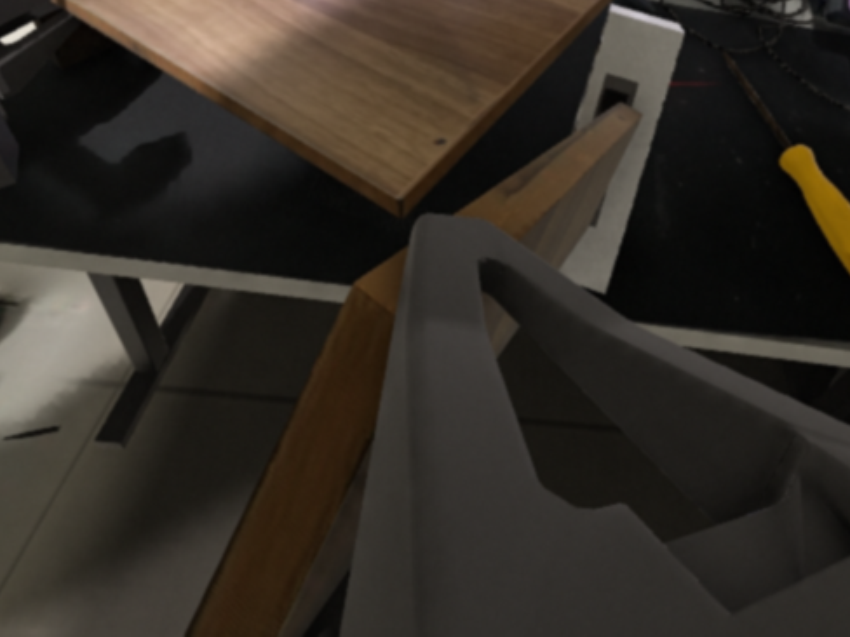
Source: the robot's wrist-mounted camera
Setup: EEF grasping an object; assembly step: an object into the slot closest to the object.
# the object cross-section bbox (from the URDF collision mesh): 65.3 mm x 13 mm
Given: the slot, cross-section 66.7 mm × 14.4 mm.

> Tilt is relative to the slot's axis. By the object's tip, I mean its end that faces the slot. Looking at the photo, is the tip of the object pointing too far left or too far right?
It's pointing too far right.
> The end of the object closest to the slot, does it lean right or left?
It leans right.
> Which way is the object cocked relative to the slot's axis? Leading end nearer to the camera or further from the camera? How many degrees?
Further, 9°
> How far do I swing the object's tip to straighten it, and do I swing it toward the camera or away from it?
9°, toward the camera
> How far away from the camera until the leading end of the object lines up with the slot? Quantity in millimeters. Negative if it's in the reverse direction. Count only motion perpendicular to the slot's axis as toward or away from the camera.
-1.4
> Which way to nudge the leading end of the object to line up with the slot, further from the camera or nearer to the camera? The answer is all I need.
Nearer
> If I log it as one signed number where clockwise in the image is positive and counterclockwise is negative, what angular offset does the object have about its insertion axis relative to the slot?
9°
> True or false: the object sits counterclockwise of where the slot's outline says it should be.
False.
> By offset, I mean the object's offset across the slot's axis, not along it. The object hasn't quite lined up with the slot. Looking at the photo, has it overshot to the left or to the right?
It has overshot to the right.
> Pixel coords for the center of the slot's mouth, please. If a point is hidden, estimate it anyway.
(600, 151)
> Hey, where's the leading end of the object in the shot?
(603, 166)
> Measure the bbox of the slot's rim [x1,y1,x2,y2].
[570, 87, 632, 213]
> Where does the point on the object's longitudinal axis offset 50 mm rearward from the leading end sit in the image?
(577, 195)
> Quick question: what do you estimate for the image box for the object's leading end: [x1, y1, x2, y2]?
[563, 101, 643, 231]
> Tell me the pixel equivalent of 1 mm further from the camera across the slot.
1.9
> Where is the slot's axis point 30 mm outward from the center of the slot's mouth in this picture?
(597, 176)
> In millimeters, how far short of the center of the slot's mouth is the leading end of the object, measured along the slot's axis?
14.9 mm
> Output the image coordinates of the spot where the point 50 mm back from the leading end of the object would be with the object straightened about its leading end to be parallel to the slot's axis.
(597, 217)
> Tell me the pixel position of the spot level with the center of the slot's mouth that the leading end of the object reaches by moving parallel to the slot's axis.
(604, 154)
